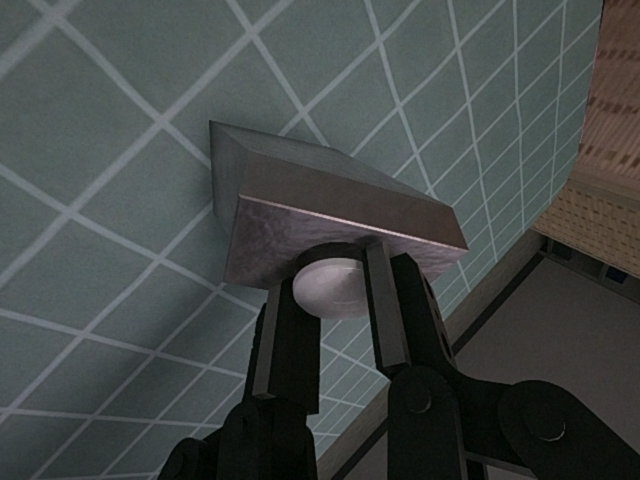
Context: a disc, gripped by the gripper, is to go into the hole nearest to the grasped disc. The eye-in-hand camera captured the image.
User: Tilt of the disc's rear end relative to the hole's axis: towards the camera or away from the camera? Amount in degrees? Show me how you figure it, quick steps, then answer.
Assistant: If it were straight, the disc would be seen about 56° from end-on
It's seen about 51° from end-on
Its rear end leans 56 - 51 = 5° towards the camera, so its leading end points away from the camera
Final answer: 5° towards

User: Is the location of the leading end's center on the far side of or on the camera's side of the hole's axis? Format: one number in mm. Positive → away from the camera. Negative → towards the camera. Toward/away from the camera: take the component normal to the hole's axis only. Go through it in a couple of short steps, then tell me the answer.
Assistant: Leading end at (338, 276), hole at (336, 269)
Gap along the axis ≈ 4.5 mm
Pushed straight in, it lands at (337, 265)
Its miss has a component of 4.4 px towards the camera
Scale that way ≈ 1.66 px/mm
Offset = 4.4 / 1.66 = 2.7 mm
Final answer: -2.7

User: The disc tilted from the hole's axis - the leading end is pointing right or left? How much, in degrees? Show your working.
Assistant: Leading end at (338, 276)
10 mm back along its center line: (338, 301)
If it were straight, that would be at (339, 302)
The difference has a component of 0.8 px left
At about 3.2 px/mm, that's 0.8 / 3.2 = 0.2 mm
Its rear end leans asin(0.2 / 10) = 1° that way, so its leading end points right
Final answer: 1° right

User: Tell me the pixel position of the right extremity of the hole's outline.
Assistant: (380, 267)

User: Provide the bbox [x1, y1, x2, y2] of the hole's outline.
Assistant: [293, 241, 380, 291]

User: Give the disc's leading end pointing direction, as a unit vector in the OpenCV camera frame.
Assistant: [0.03, -0.70, 0.71]
